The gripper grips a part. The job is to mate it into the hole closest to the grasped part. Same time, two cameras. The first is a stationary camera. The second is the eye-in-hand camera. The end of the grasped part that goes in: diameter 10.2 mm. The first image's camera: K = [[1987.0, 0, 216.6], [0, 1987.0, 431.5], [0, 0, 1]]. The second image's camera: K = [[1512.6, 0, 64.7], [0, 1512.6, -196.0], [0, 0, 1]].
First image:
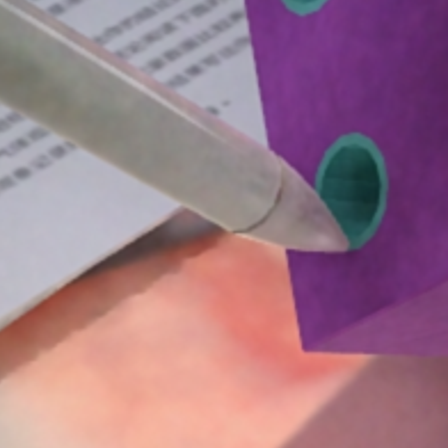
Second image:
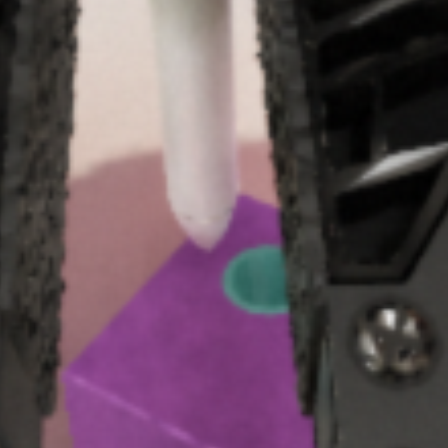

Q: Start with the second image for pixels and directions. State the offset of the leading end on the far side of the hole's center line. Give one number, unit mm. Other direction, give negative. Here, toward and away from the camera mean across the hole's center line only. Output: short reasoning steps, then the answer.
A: The second image: leading end at [206, 246], hole at [269, 279]
The first image: leading end at [344, 246], hole at [349, 192]
Let g be the gap along the axis, d the offset away from the second image's camera, and s the offset to the right in the second image
s ≈ -9.0 mm
In the second image it looks 5.1 mm out along the axis: 0.72 g + 0.69 d + 0.02 s = 5.1
In the first image it looks 6.4 mm across the axis (down is positive): 0.86 d - 0.51 s = 6.4
Solving: g = 5.3 mm, d = 2.1 mm
Answer: 2.1
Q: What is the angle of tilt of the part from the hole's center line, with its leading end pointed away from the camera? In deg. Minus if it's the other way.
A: 21
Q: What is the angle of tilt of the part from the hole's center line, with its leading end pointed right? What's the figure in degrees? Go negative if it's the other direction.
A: -1
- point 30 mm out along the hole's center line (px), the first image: [142, 174]
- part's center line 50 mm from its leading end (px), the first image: [43, 69]
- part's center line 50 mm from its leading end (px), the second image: [192, 64]
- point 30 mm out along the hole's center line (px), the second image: [257, 120]
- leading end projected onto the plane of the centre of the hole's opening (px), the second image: [209, 272]
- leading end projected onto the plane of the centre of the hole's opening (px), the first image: [379, 248]
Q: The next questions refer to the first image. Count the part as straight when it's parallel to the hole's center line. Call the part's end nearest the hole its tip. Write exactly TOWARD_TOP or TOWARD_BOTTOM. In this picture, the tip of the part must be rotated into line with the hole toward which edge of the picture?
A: TOWARD_TOP
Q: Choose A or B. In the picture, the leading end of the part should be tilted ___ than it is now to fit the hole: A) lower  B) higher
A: B
